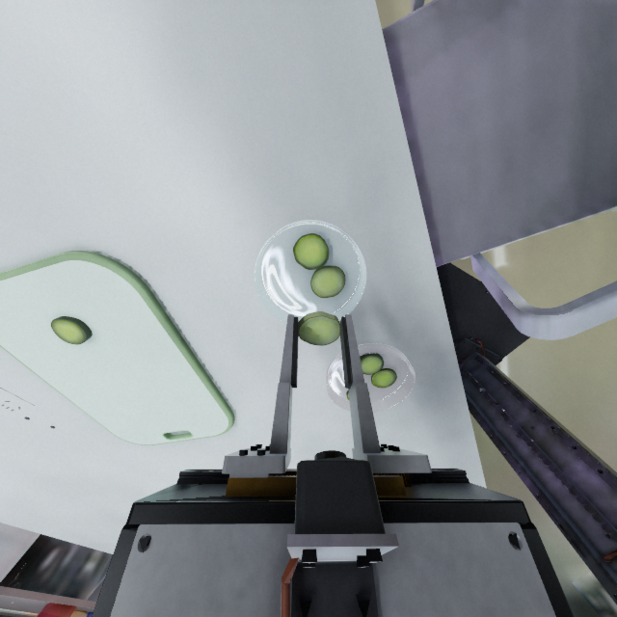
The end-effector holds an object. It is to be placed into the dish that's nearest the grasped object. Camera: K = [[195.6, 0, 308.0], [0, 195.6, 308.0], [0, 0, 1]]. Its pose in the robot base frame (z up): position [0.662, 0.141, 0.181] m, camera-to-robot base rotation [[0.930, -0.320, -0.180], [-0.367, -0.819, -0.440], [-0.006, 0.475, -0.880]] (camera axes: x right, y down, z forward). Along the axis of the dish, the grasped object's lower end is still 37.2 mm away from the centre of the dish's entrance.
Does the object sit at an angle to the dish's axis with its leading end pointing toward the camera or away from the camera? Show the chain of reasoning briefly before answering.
Leading end at (318, 326)
10 mm back along its center line: (319, 336)
If it were straight, that would be at (319, 334)
The difference has a component of 1.9 px away from the camera
At about 1.14 px/mm, that's 1.9 / 1.14 = 1.7 mm
Its back end leans asin(1.7 / 10) = 10° that way, so its leading end points toward the camera
Final answer: toward
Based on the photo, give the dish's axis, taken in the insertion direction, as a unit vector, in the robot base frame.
[0.00, 0.00, -1.00]
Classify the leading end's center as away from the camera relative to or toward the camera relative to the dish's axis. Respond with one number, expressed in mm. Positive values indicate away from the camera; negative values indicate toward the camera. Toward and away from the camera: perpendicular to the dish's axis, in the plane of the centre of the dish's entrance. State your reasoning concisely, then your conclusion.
Leading end at (318, 326), dish at (310, 282)
Gap along the axis ≈ 37.2 mm
Pushed straight in, it lands at (316, 304)
Its miss has a component of 21.8 px away from the camera
Scale that way ≈ 1.02 px/mm
Offset = 21.8 / 1.02 = 21.4 mm
Final answer: +21.4
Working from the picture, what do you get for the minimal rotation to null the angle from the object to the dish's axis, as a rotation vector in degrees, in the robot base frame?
[-9, 3, 0]
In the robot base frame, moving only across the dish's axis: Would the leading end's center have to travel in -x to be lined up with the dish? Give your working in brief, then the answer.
Move right ≈ -5.3 mm, along [0.95, -0.32, 0.00]
Move away from the camera ≈ -21.4 mm, along [-0.32, -0.95, 0.00]
x: -5.3 × 0.95 + -21.4 × -0.32 = 1.8 mm
Final answer: no
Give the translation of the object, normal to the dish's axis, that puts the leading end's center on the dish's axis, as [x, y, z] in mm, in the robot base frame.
[1.8, 22.0, 0.0]
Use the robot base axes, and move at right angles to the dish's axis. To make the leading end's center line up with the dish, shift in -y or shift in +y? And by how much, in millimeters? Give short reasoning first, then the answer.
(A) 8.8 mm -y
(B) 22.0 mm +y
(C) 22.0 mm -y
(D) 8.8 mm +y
Move right ≈ -5.3 mm, along [0.95, -0.32, 0.00]
Move away from the camera ≈ -21.4 mm, along [-0.32, -0.95, 0.00]
y: -5.3 × -0.32 + -21.4 × -0.95 = 22.0 mm
Final answer: B
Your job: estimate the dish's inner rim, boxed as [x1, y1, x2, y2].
[256, 224, 364, 327]
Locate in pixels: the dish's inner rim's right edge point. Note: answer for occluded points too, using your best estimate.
(364, 280)
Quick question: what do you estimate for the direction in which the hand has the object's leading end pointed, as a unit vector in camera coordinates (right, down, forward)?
[-0.01, -0.62, 0.79]
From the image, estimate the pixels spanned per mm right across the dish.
1.1
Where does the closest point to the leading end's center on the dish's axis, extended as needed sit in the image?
(310, 301)
